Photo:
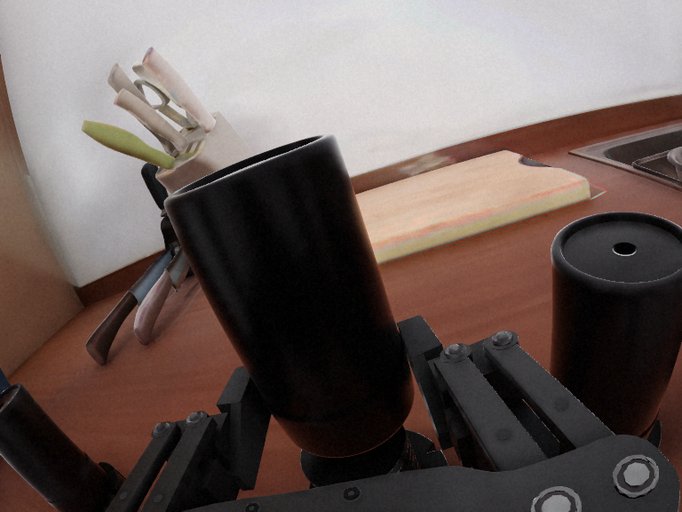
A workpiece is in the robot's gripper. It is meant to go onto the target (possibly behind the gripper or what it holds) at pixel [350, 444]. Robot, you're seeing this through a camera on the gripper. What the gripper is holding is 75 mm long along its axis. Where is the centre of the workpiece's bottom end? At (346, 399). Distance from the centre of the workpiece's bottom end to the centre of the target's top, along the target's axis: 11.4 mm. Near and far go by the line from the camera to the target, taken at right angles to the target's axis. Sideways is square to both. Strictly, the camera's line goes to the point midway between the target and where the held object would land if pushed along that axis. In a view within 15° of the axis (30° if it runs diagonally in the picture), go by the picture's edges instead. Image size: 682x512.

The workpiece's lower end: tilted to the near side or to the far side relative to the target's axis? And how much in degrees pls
far side, 3°
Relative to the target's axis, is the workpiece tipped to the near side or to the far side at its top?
near side
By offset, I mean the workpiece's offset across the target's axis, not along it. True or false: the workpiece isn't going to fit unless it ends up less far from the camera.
True
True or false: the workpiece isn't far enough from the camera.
False
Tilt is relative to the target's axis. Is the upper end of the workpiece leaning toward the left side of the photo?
No
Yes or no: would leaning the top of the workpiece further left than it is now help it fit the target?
yes
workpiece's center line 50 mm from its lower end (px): (286, 262)
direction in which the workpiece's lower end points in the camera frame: [0.29, 0.87, 0.40]
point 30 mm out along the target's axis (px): (313, 381)
